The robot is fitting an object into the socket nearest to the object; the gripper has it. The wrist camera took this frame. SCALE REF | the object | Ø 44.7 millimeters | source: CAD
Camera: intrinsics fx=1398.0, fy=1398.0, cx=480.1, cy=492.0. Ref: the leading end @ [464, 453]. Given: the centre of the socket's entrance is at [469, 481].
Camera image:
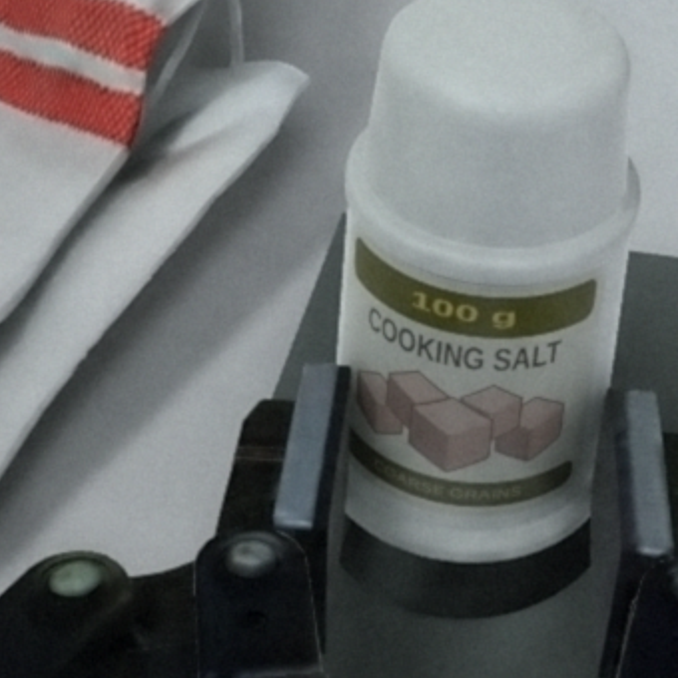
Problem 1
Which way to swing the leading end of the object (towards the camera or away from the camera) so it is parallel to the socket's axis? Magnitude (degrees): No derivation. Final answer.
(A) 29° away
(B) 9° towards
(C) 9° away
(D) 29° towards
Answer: C
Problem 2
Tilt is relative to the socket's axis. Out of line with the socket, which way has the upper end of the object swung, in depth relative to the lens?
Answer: Away from the lens
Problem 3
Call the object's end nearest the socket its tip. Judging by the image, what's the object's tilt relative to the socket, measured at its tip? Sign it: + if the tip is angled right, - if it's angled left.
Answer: -9°
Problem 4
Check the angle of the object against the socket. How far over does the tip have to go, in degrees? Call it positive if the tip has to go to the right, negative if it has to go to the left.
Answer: +9°
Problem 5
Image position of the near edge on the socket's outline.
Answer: [484, 618]
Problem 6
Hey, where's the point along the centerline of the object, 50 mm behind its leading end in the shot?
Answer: [494, 177]
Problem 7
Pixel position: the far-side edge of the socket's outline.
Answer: [456, 360]
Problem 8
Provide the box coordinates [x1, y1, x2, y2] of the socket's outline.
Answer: [315, 360, 624, 618]
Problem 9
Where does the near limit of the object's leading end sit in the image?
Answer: [480, 566]
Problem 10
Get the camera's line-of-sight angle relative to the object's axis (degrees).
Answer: 45°
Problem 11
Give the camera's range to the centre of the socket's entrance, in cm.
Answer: 22.1 cm
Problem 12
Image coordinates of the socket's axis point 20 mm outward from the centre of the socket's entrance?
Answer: [461, 406]
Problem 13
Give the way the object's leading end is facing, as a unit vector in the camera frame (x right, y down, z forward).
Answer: [-0.08, 0.68, 0.73]
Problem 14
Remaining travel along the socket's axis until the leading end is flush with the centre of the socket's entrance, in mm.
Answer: 9 mm
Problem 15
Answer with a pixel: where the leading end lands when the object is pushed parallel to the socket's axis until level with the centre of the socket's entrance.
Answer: [468, 484]
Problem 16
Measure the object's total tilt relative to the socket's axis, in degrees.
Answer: 13°
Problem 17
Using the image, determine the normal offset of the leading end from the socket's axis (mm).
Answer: 1 mm
